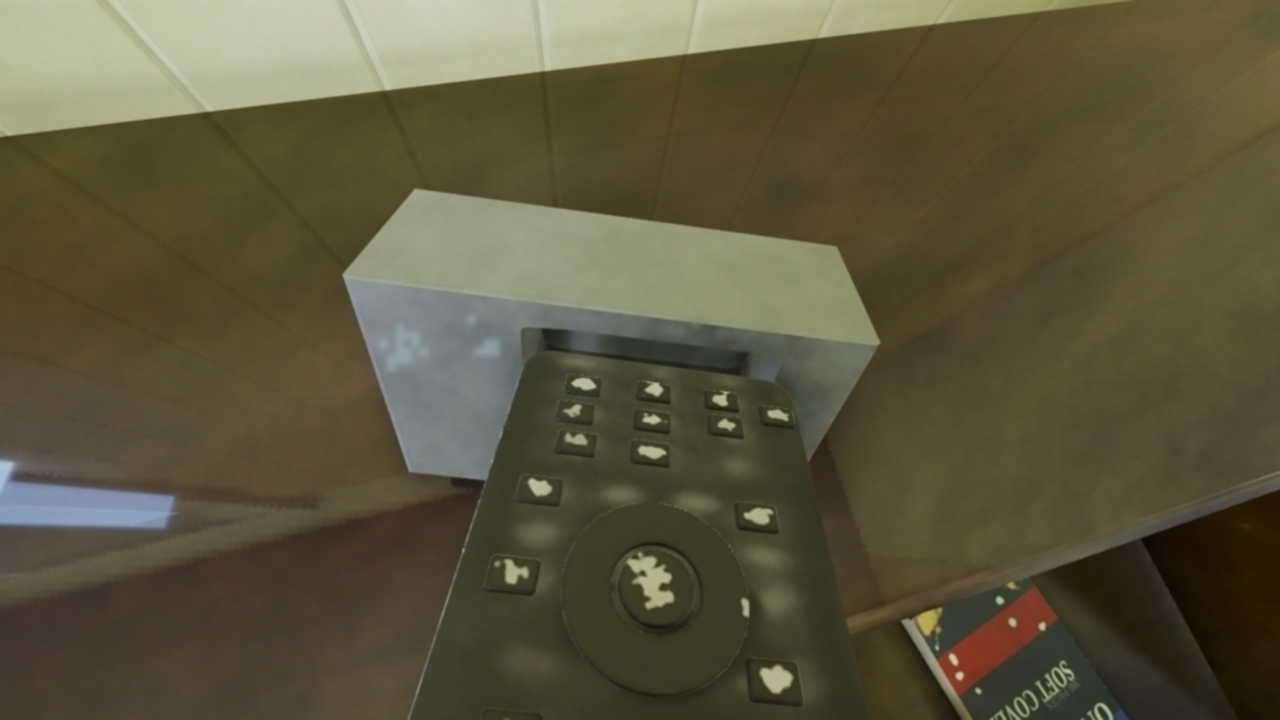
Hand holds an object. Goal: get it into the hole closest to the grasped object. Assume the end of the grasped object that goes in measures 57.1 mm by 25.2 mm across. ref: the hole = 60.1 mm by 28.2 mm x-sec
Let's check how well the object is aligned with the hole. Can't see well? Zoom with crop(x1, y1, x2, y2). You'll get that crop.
crop(320, 80, 960, 720)
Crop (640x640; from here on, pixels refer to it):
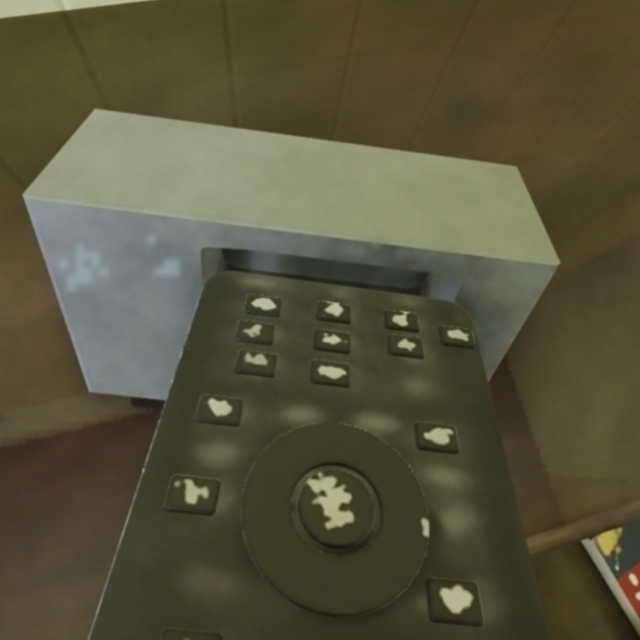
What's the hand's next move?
Move the object 1.8 mm left and 2.4 mm farther from the camera. Then slide it straight in.
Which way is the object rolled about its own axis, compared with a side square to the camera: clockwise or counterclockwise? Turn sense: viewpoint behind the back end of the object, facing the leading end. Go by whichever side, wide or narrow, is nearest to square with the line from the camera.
clockwise
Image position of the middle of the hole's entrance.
(326, 303)
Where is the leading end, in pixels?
(333, 319)
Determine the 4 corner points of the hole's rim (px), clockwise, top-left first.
(200, 243), (465, 276), (431, 353), (204, 326)
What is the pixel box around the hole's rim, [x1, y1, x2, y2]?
[200, 243, 465, 353]
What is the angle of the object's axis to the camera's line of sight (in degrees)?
47
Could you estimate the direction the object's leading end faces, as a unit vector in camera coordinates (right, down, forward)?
[0.05, -0.67, 0.74]
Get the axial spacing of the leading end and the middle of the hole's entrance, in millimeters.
7.4
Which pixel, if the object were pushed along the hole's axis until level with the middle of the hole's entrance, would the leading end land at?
(334, 296)
